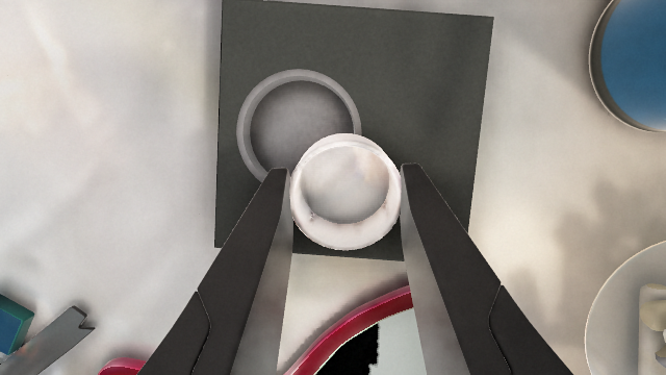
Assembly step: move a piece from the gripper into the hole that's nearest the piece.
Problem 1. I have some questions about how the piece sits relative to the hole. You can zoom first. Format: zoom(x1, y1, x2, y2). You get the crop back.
zoom(230, 0, 580, 350)
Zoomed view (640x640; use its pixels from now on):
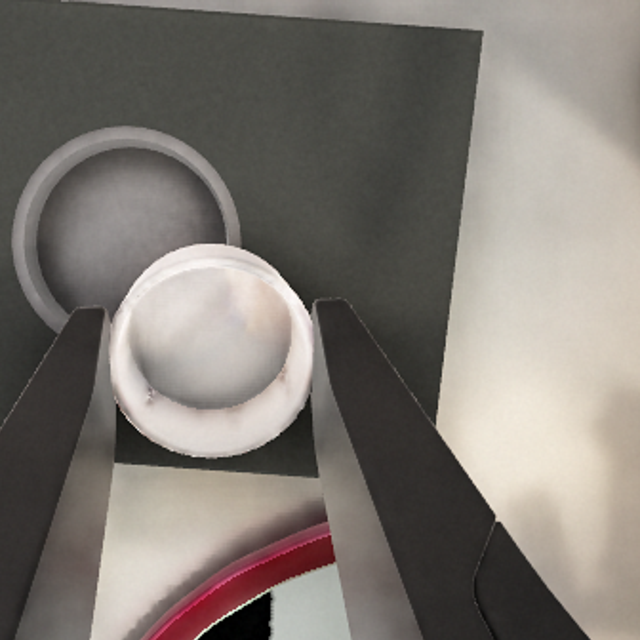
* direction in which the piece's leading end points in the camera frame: [0.01, -0.30, 0.95]
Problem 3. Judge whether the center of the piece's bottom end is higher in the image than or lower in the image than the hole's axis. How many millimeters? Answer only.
lower, 13.2 mm
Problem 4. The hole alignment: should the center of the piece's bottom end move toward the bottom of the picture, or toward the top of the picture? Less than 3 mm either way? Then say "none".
up
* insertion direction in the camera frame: [0.01, -0.13, 0.99]
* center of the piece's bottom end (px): (210, 331)
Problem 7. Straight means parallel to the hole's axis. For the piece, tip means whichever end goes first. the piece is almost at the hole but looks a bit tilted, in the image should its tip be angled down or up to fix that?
its tip should be angled down.
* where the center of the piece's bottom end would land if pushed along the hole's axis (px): (209, 326)
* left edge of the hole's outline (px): (23, 244)
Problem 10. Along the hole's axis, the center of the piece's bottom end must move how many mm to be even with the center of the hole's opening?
Unclear from nearly end-on: about 0 to 9 mm. A side view would help.
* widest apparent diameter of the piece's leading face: 178 px
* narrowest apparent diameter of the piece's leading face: 170 px
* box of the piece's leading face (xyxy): [121, 243, 299, 413]
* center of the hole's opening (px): (126, 244)
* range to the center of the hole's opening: 11.3 cm
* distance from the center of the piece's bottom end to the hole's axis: 18.7 mm
